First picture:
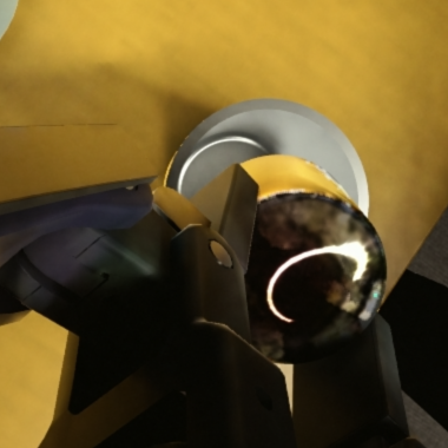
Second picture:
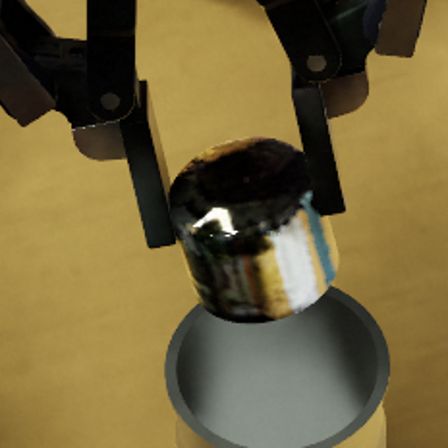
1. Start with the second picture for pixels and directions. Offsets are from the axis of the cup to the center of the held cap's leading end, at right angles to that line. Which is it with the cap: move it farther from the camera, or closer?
Move it closer to the camera, 6.3 mm.
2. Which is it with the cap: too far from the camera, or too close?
Too far from the camera, 6.3 mm.
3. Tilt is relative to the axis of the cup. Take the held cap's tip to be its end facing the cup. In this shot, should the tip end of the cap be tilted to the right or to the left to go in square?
It should be tilted to the left.
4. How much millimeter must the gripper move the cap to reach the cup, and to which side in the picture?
1.3 mm to the right
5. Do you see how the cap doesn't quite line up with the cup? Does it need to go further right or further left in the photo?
It needs to go further right.
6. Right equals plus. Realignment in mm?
1.3 mm
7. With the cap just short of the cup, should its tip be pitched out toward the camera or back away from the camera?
Back away from the camera
